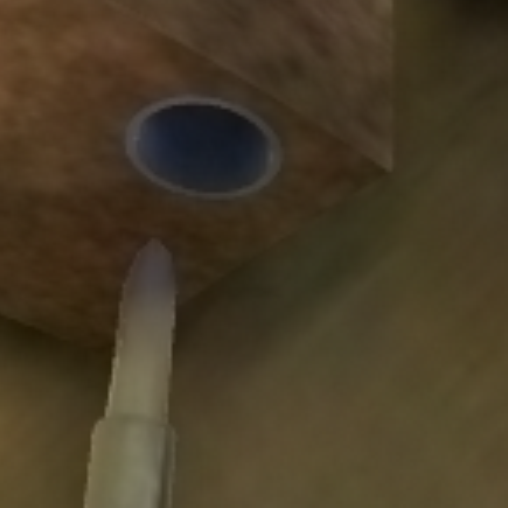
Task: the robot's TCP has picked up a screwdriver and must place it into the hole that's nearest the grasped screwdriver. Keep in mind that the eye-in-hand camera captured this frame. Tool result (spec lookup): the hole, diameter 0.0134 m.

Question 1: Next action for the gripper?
Swing the screwdriver's back end 4.0° to the left, pivoting on its leading end. Shift the screwdriver 3.3 mm to the right and 9.8 mm nearer to the camera. Then slide it straight in.

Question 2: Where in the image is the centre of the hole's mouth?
(203, 150)

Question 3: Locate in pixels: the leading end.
(153, 240)

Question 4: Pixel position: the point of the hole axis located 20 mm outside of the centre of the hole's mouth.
(175, 320)

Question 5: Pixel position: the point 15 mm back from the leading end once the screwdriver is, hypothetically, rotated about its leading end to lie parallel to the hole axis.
(130, 366)

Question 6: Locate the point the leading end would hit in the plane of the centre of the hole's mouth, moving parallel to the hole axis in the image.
(160, 203)
